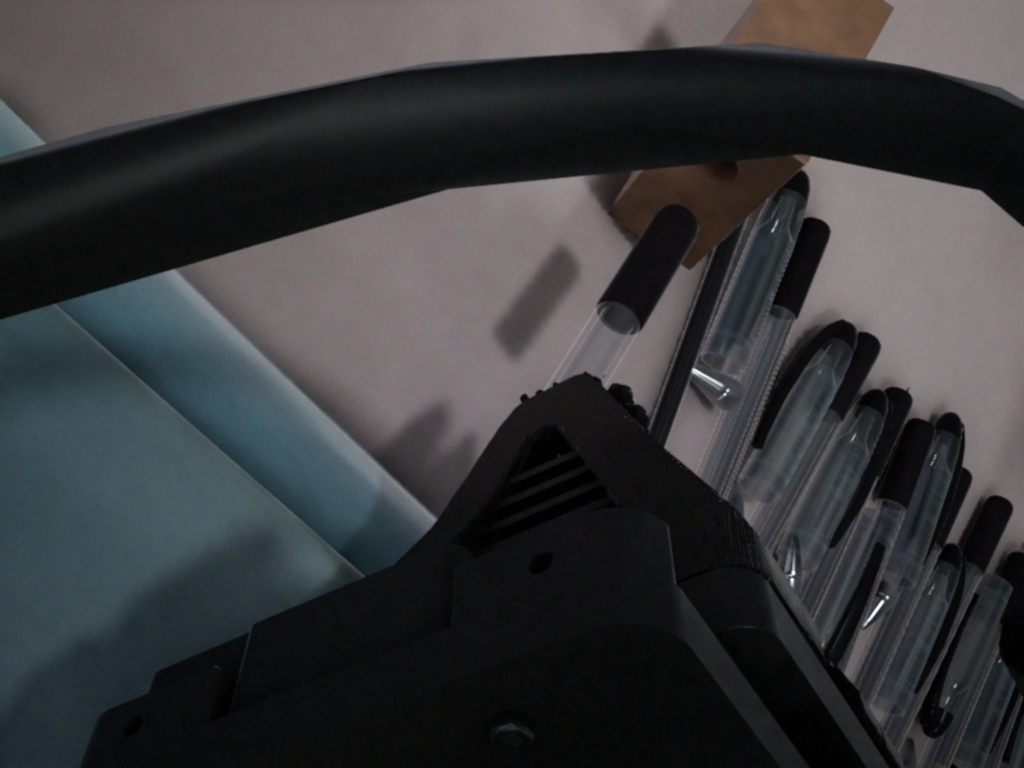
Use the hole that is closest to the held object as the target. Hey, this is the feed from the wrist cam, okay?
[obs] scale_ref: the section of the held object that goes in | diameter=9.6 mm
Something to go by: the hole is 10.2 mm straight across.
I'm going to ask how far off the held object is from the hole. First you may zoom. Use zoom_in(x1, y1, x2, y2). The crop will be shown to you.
zoom_in(540, 90, 840, 390)
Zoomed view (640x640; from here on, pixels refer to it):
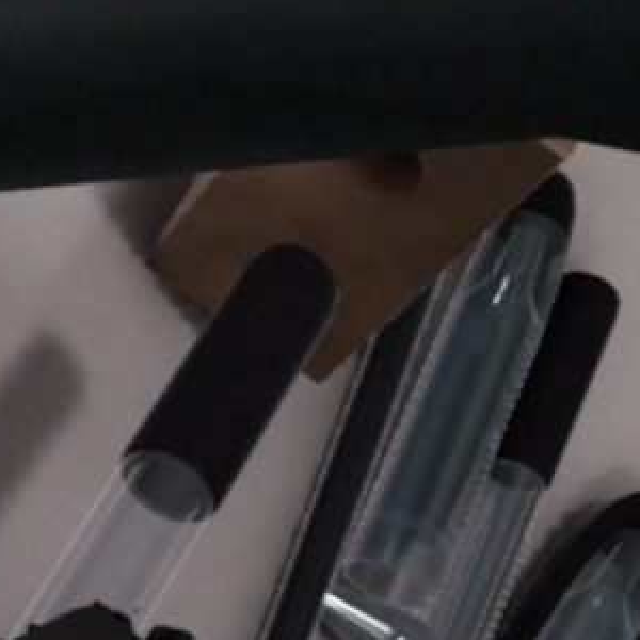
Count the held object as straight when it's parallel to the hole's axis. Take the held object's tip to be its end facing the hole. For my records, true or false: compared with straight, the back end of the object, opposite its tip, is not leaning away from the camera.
True
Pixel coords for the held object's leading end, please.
x=298, y=275
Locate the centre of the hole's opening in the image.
x=372, y=157
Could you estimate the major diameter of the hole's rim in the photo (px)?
108
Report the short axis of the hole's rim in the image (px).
65
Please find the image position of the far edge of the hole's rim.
x=356, y=184
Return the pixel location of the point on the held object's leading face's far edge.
x=281, y=303
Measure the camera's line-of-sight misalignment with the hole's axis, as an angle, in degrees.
54
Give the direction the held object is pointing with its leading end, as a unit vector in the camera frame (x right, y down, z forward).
[0.47, -0.72, 0.51]
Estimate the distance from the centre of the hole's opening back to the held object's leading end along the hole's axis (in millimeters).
16
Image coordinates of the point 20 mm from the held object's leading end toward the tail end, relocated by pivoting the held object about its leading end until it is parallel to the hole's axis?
x=200, y=437
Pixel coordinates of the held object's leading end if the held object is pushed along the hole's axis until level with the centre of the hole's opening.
x=371, y=153
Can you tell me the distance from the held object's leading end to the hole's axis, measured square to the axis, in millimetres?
1
